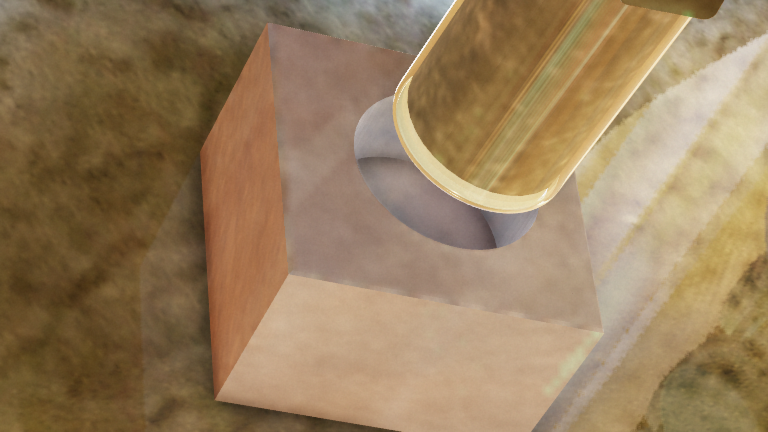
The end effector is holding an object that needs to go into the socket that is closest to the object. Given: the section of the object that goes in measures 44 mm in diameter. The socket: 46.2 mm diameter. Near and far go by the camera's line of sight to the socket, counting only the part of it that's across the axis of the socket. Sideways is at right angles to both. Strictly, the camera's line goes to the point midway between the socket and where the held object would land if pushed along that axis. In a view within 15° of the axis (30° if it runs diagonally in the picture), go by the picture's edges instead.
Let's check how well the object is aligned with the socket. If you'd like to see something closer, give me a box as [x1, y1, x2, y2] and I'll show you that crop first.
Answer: [230, 0, 640, 410]
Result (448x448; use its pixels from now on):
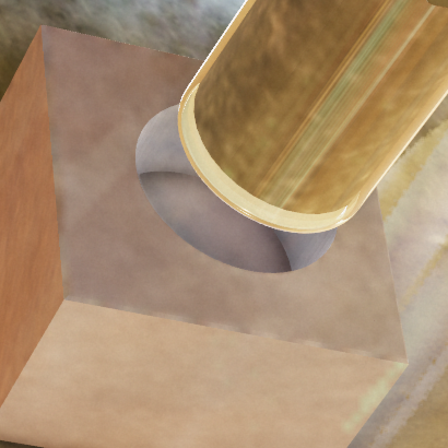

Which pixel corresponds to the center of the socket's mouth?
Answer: (237, 185)

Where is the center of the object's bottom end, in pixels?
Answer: (266, 156)

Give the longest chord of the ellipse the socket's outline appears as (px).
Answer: 221 px

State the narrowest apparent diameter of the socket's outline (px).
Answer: 146 px

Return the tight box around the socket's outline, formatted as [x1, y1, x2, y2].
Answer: [136, 101, 338, 272]

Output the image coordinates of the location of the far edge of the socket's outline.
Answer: (276, 125)

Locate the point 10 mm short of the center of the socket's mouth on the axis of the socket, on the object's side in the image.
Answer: (257, 155)

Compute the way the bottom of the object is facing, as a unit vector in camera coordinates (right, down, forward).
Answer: [-0.43, 0.61, 0.67]

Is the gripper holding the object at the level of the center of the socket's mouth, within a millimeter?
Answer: No

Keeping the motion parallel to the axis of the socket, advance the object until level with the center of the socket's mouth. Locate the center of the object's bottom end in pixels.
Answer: (258, 169)

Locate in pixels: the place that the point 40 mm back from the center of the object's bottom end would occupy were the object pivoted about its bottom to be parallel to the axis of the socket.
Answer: (347, 29)

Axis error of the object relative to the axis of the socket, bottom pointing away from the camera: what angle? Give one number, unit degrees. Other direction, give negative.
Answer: -1

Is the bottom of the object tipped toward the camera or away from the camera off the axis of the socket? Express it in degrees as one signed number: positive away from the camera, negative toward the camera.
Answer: -1

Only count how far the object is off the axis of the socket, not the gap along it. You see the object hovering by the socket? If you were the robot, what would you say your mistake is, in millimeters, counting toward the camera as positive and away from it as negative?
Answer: -8 mm

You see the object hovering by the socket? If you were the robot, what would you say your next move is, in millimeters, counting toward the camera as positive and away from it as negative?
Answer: +8 mm

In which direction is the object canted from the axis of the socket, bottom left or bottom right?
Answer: Left
